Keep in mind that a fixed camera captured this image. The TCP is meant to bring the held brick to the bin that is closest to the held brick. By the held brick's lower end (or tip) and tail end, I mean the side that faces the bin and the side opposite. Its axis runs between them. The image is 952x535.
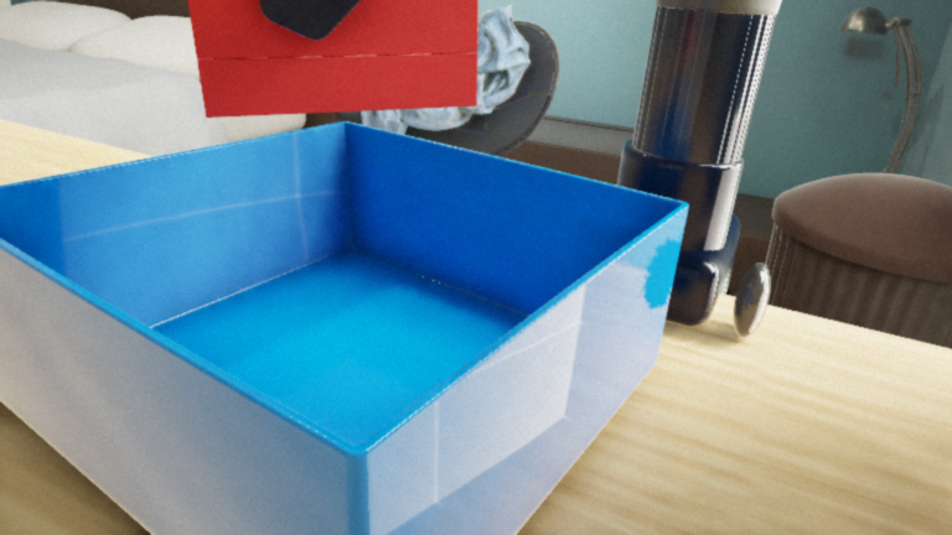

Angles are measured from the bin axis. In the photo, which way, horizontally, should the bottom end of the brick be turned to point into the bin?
Left
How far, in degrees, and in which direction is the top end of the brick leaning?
3° to the left
